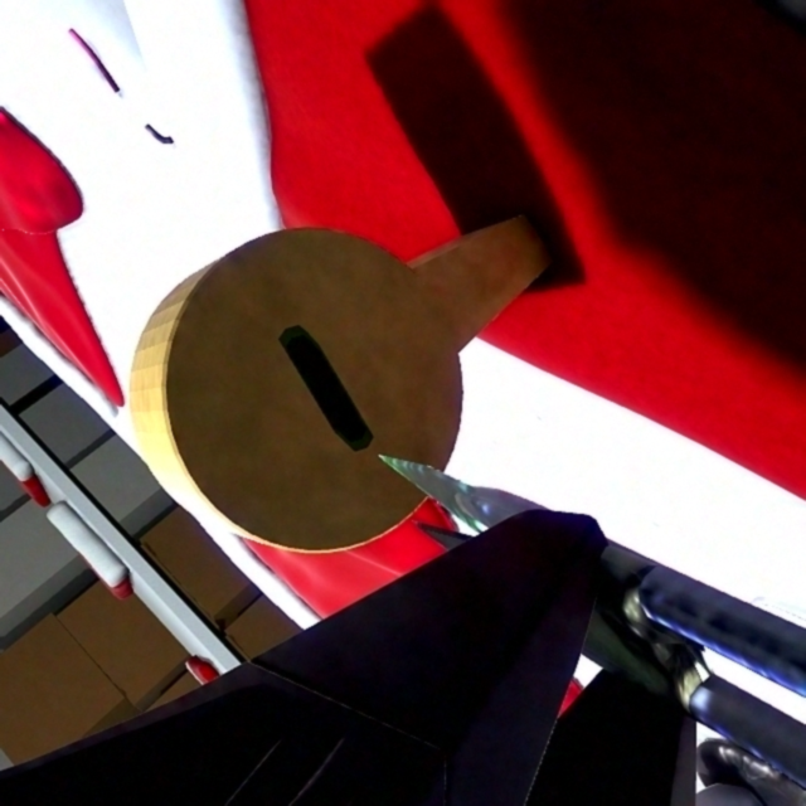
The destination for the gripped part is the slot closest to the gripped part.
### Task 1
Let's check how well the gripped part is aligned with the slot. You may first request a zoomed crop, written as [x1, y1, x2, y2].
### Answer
[140, 190, 620, 670]
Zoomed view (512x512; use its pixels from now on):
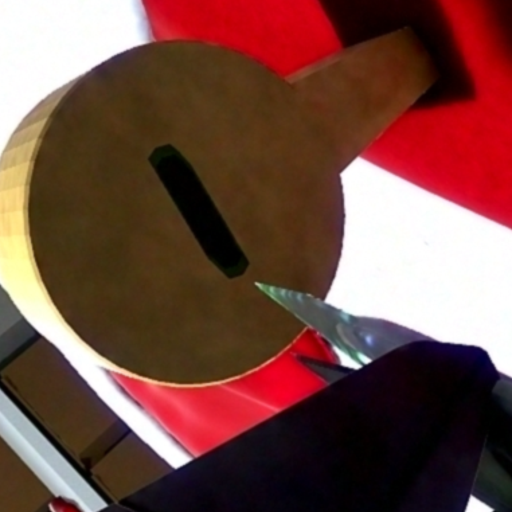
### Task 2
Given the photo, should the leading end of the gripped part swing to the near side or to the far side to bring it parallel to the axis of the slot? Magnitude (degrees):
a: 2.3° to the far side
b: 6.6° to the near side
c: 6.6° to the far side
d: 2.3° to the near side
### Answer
d
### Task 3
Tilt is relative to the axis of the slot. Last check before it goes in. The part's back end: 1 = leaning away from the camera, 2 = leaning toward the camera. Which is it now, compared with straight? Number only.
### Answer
2
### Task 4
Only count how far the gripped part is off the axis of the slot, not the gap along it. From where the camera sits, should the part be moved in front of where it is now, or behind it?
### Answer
in front
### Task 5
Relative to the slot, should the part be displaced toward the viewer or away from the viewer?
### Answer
Toward the viewer
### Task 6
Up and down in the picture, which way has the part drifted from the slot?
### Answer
Down
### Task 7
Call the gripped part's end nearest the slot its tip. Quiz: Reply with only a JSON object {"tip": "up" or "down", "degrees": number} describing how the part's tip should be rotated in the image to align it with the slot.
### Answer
{"tip": "down", "degrees": 10.0}
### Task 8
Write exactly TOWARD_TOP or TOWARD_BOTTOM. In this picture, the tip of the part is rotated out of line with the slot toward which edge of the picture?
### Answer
TOWARD_TOP
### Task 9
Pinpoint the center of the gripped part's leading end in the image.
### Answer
(272, 317)
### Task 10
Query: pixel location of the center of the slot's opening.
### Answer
(200, 212)
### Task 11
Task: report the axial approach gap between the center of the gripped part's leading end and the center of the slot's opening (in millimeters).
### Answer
8
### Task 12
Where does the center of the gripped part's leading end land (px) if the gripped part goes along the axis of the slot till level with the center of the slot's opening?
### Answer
(248, 314)
